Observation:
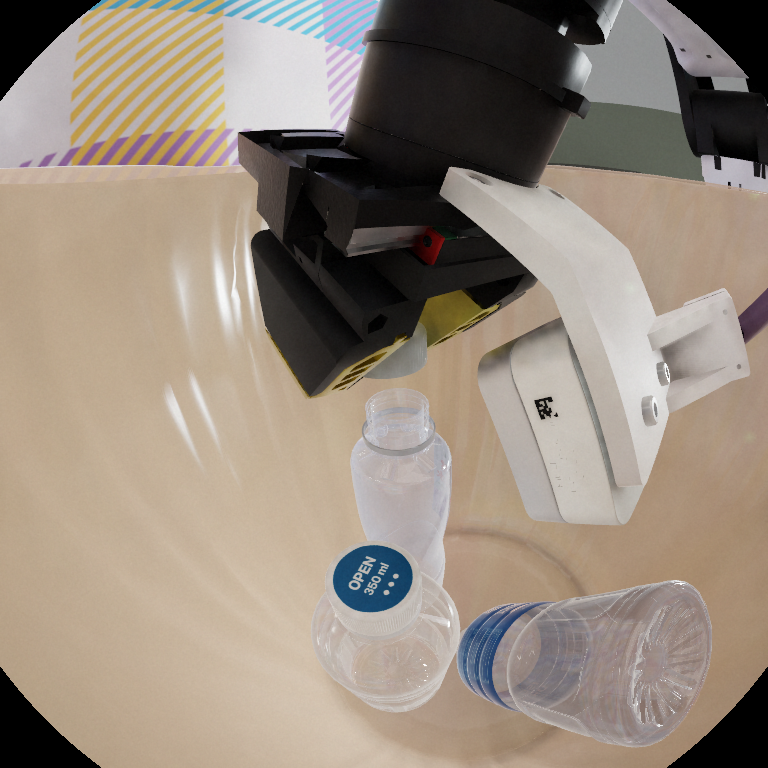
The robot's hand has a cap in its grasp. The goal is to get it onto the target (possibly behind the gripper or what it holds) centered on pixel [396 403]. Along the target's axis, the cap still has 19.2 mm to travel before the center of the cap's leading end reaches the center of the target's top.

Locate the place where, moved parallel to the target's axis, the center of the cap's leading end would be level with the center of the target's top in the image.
(390, 398)

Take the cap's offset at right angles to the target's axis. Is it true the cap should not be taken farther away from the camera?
Yes

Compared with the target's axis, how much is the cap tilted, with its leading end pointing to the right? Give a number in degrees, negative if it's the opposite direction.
-1

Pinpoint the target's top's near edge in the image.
(398, 421)

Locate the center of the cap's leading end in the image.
(386, 360)

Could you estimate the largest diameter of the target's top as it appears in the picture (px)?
64

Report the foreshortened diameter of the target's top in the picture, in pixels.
34

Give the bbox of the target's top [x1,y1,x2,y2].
[365, 387, 428, 421]

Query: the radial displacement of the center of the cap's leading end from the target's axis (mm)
5.3
